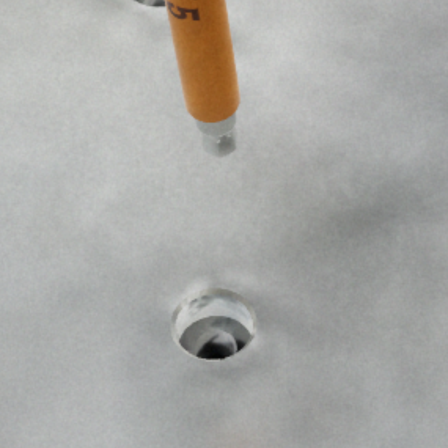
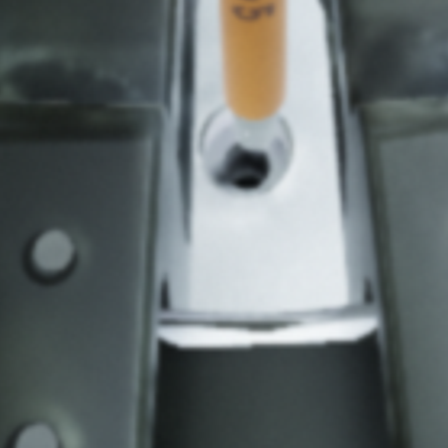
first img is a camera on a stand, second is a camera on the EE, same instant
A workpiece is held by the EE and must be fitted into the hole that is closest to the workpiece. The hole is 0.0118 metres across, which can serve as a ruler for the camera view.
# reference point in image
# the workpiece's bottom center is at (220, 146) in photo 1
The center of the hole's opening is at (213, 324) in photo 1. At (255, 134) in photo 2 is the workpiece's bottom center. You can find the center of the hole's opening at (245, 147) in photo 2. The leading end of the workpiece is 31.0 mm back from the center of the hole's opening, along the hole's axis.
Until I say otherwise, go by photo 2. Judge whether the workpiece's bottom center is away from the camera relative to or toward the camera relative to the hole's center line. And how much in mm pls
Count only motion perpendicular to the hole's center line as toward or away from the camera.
9.9 mm toward

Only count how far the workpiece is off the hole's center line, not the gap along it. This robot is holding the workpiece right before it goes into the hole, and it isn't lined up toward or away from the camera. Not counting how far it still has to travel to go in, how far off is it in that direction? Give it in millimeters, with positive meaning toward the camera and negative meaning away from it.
+9.9 mm

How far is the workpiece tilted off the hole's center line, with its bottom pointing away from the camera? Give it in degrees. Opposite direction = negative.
-5

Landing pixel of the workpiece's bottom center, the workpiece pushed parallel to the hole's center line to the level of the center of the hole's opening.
(259, 223)

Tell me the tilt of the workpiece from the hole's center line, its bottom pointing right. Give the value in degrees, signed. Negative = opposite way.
-1

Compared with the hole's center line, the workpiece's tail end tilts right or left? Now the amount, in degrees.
1° right

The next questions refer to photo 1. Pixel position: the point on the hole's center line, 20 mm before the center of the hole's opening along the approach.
(206, 247)

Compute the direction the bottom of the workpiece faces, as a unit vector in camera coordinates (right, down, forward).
[0.08, 0.46, 0.89]

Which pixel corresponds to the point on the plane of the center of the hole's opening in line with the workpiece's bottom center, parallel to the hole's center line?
(230, 271)

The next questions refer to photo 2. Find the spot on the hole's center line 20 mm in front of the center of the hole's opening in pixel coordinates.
(242, 89)

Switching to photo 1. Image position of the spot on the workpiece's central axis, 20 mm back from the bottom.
(206, 63)

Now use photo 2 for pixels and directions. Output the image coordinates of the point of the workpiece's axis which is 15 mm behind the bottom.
(254, 74)

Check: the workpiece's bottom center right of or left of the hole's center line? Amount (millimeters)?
1.4 mm right

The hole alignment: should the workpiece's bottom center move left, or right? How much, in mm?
1.4 mm left

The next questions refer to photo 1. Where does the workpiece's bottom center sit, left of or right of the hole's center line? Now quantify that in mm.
3.2 mm right

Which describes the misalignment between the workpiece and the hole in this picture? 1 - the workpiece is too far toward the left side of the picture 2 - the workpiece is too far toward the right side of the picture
2
